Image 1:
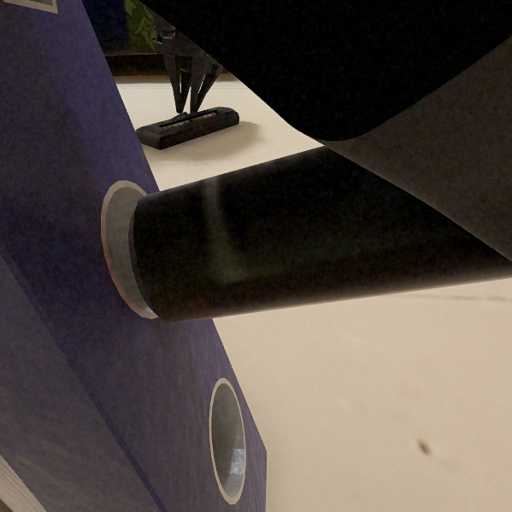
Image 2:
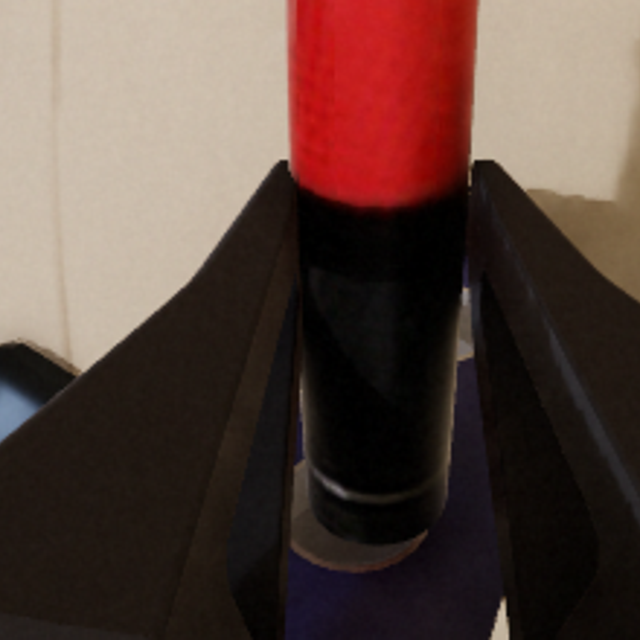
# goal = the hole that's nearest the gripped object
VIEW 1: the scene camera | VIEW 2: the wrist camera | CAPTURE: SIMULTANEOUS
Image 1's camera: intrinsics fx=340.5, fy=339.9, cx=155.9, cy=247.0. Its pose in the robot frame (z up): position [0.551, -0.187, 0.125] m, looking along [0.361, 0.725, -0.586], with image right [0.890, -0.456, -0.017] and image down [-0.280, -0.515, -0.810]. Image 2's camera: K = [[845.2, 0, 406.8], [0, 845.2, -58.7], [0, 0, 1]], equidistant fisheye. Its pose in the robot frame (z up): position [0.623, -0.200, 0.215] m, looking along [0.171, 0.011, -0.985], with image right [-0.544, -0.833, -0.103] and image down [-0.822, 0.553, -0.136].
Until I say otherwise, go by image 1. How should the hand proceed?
Tilt the gripped object's back end 6° toward the camera, pivoting on its leading end. Shift the gripped object 0.003 m up in the image and 0.003 m away from the camera. Then push it straight in.
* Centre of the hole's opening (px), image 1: (143, 248)
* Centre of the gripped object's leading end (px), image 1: (152, 260)
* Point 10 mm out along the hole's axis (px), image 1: (192, 235)
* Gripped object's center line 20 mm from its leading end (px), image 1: (269, 235)
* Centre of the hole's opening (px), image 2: (351, 507)
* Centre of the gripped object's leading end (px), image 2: (376, 499)
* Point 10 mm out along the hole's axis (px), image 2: (354, 474)
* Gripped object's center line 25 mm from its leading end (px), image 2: (376, 395)
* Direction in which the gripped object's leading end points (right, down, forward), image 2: [-0.02, 0.98, 0.22]
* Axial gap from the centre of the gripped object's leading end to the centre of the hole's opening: 0.003 m
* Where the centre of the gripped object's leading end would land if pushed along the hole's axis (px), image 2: (375, 508)
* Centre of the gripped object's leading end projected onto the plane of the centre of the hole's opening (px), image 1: (139, 263)
